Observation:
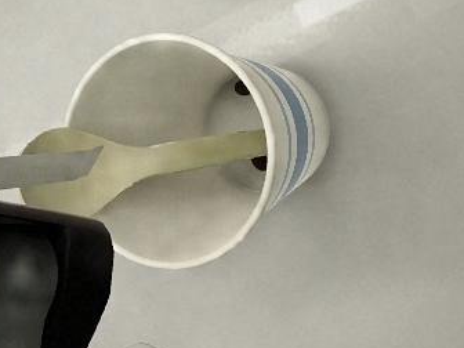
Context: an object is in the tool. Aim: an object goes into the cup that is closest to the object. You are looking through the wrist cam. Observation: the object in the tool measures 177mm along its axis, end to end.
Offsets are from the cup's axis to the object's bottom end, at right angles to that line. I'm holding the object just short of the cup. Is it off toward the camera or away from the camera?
It's off away from the camera.
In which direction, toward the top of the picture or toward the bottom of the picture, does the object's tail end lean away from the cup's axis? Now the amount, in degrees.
Up, 3°
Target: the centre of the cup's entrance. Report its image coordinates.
x=161, y=152
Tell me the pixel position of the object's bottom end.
x=95, y=160
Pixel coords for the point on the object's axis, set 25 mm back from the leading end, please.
x=56, y=164
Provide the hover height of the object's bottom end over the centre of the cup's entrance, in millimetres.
34.9 mm
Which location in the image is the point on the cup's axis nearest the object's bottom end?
x=115, y=161
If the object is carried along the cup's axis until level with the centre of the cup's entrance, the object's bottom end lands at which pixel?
x=142, y=151
